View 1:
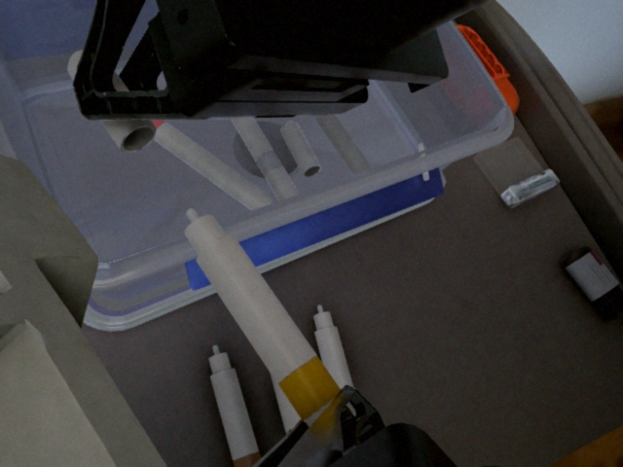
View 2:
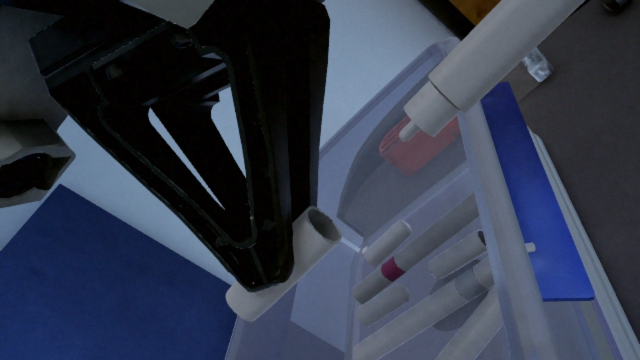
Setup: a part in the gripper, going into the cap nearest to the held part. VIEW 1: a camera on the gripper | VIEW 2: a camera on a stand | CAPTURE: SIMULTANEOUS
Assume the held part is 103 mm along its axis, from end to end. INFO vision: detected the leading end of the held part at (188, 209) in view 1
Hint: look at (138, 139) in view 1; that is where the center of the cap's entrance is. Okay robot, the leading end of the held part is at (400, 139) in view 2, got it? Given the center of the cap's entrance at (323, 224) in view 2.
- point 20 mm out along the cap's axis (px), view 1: (170, 184)
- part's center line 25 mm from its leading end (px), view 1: (231, 272)
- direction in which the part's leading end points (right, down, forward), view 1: [-0.58, -0.78, 0.24]
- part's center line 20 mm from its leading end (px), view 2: (461, 79)
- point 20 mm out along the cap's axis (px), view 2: (374, 175)
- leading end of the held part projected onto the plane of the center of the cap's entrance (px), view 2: (317, 221)
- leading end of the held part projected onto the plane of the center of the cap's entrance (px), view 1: (136, 135)
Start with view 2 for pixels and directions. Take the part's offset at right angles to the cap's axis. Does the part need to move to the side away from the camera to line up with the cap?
Yes
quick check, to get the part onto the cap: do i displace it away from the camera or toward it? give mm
away from the camera, 1.3 mm
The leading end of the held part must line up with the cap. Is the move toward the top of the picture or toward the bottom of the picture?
down
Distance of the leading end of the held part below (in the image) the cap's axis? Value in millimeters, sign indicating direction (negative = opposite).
-1.8
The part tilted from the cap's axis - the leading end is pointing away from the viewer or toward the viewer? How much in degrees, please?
1° away
